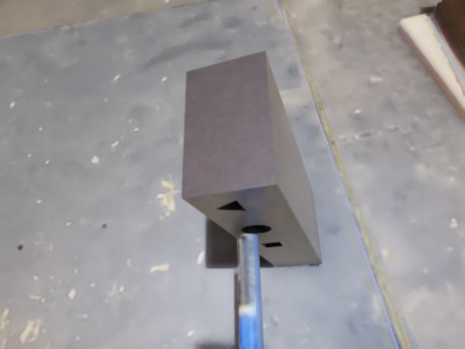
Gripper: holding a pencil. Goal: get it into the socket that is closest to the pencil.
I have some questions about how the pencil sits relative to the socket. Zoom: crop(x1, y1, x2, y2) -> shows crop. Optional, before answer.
crop(200, 170, 330, 300)
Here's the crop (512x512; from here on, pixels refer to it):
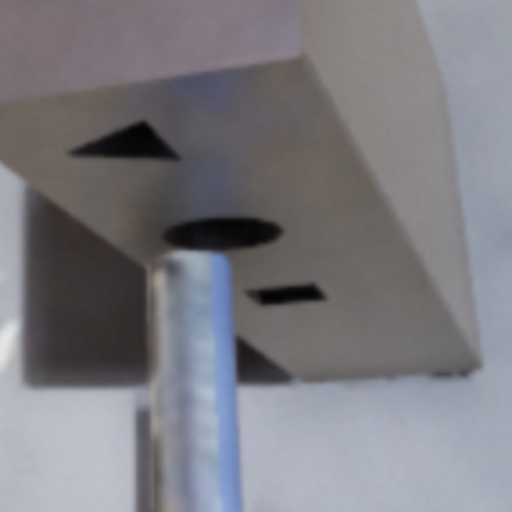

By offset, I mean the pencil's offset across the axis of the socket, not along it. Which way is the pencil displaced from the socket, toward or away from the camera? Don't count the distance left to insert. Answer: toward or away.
away

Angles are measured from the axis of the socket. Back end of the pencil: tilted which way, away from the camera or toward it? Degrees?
Toward the camera, 5°

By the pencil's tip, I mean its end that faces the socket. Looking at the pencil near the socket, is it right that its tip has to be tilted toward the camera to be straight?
Yes

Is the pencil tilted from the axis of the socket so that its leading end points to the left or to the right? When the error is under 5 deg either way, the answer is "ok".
ok

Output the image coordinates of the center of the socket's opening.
[222, 234]

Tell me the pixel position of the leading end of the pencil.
[189, 264]

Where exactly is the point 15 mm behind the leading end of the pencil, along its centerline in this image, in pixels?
[194, 416]

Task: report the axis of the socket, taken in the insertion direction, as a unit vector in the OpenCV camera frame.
[-0.03, -0.91, 0.42]

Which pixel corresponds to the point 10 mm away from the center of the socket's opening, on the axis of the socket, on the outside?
[227, 336]

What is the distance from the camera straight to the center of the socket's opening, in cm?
13.4 cm

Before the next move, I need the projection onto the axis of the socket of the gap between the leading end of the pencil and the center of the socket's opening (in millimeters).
2.1

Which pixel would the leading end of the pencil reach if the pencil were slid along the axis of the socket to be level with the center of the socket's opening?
[188, 244]

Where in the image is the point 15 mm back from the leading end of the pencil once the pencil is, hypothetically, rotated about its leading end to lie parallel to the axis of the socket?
[196, 418]
